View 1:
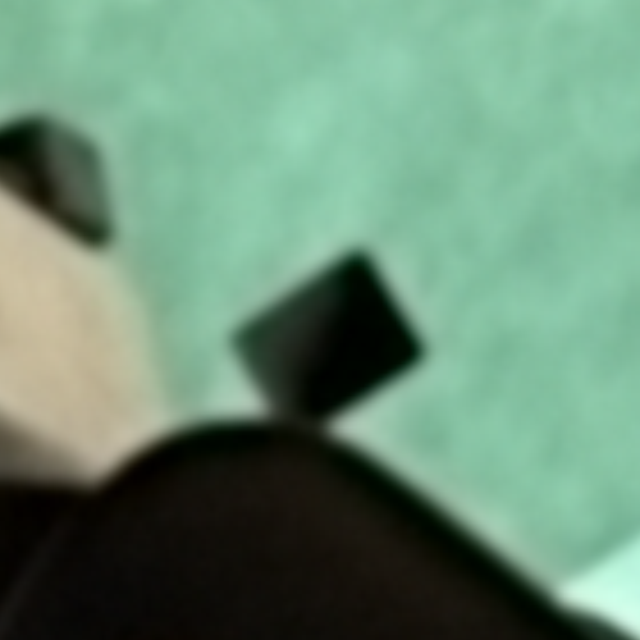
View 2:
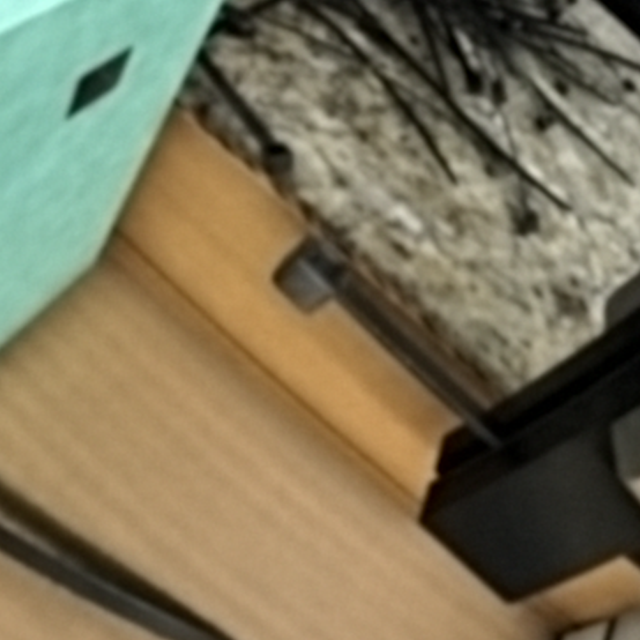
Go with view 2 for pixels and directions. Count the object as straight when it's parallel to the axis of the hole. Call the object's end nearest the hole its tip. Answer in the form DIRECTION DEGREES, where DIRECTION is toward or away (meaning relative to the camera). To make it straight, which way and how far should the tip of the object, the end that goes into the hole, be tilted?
away 2.2

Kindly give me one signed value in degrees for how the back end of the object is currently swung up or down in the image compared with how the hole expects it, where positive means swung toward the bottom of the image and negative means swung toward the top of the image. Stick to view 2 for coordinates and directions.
+3.0°

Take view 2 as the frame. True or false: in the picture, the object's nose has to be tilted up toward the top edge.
False

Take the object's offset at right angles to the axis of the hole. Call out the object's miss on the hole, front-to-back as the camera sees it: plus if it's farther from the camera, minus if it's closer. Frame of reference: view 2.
+3.4 mm

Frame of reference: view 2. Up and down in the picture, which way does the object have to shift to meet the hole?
Up
